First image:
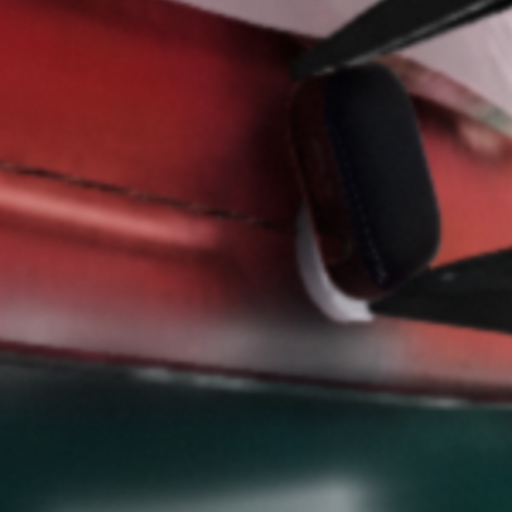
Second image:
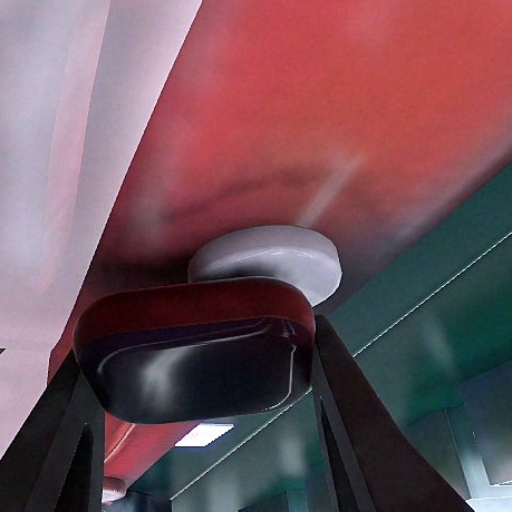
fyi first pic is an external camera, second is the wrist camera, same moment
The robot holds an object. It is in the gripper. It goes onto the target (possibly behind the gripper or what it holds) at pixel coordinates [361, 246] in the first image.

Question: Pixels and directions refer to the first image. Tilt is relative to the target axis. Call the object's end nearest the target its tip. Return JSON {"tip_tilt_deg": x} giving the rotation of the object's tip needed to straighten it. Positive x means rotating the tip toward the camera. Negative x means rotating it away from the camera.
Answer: {"tip_tilt_deg": -7}

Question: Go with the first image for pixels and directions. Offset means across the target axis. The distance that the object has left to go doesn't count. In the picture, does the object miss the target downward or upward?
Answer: It misses upward in the picture.

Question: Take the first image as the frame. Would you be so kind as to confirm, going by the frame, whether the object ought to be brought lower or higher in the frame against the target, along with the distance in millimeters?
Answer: Lower, 13.2 mm

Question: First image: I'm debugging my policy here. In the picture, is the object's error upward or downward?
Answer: Upward

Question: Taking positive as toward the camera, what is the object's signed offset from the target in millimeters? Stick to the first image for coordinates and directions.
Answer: +7.9 mm
